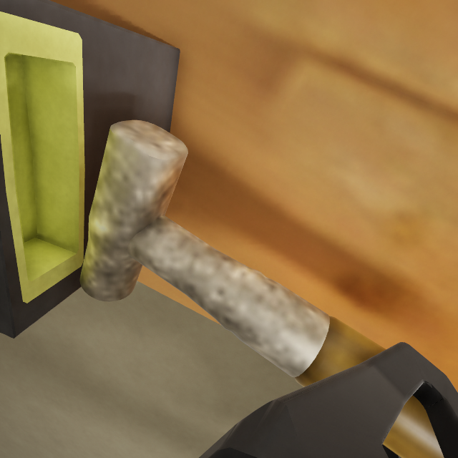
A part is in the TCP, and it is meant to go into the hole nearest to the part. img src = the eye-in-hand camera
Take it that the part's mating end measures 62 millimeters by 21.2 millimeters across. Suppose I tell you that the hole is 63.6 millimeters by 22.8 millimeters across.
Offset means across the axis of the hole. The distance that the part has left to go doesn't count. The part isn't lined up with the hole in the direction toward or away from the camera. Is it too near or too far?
Too far
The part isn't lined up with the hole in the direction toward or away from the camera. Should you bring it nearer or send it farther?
Nearer
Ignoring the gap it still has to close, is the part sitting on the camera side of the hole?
No
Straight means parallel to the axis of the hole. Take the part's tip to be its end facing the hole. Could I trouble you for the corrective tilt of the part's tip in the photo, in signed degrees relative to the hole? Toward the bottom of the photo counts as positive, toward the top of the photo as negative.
+14°
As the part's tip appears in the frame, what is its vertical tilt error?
Tip tilted up
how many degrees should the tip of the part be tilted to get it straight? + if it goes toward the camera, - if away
-3°
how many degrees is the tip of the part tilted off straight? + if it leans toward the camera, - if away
+3°
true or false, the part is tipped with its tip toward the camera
true
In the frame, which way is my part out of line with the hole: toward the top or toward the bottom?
bottom
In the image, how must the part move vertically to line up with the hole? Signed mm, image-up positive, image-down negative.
+2 mm
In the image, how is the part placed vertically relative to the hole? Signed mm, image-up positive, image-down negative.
-2 mm
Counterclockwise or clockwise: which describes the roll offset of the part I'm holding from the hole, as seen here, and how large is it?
Counterclockwise, 3°.
